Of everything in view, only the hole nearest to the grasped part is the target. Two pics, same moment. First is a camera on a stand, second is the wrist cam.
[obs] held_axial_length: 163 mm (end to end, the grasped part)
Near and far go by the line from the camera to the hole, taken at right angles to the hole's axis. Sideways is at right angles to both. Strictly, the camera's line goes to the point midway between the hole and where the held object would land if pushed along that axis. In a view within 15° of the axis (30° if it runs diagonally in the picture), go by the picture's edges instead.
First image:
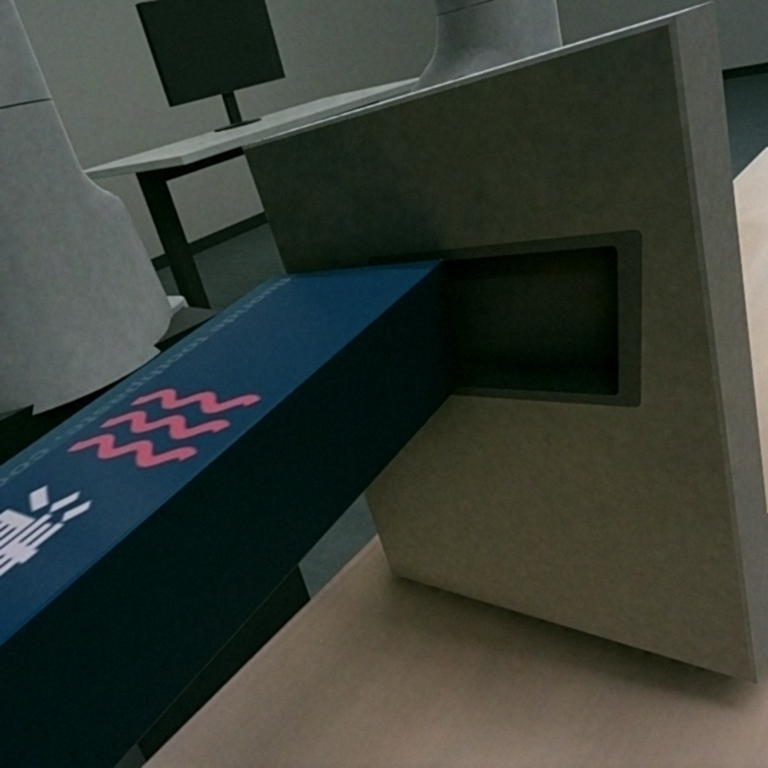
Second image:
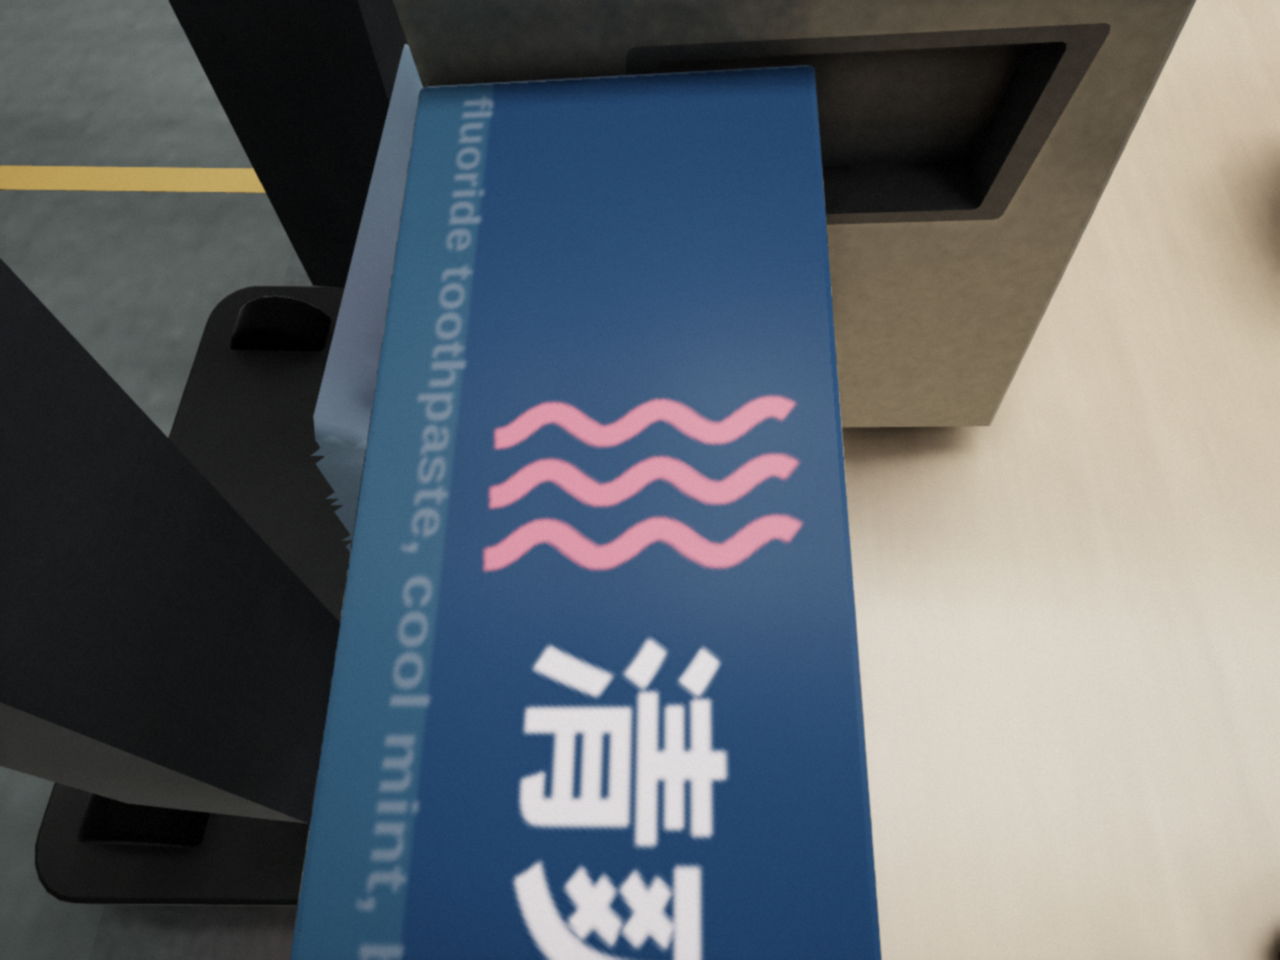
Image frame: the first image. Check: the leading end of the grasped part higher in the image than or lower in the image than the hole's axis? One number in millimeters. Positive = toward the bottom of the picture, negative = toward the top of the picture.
-16.1

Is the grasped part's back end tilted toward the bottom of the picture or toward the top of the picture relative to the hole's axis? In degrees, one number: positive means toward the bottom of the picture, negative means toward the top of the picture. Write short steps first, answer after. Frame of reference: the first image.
Leading end at [364, 323]
50 mm back along its center line: [202, 453]
If it were straight, that would be at [191, 433]
The difference has a component of 22.6 px toward the bottom of the picture
At about 5.45 px/mm, that's 22.6 / 5.45 = 4.1 mm
Its back end leans asin(4.1 / 50) = 5° that way, so its leading end points toward the top of the picture
So: 5

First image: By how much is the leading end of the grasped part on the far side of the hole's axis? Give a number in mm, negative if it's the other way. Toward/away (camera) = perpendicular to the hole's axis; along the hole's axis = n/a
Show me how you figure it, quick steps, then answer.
The first image: leading end at [364, 323], hole at [491, 326]
The second image: leading end at [609, 152], hole at [830, 141]
Let g be the gap along the axis, d the offset away from the first image's camera, and s the offset downward in the first image
s ≈ -16.1 mm
In the first image it looks 22.1 mm out along the axis: 0.65 g + 0.76 d + 0.06 s = 22.1
In the second image it looks -31.2 mm across the axis (right is positive): -0.96 d + 0.28 s = -31.2
Solving: g = 3.0 mm, d = 27.8 mm
So: 27.8

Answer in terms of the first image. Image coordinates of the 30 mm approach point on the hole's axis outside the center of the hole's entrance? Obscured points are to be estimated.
[403, 395]

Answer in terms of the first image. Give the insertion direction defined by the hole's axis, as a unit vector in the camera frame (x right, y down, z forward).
[0.62, -0.46, 0.64]

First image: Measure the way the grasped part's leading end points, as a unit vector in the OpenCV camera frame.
[0.58, -0.53, 0.62]

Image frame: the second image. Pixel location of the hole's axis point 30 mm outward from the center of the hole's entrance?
[843, 303]

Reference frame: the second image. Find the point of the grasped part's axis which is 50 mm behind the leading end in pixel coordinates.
[593, 466]

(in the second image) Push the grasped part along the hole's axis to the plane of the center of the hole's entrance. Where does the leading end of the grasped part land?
[610, 136]

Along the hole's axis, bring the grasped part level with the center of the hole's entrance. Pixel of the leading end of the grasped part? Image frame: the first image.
[373, 317]

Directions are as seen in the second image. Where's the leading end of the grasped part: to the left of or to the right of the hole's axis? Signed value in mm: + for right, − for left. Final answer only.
-32.0

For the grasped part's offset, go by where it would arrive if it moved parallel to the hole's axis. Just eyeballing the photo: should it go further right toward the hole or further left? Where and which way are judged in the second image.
It should go further right.
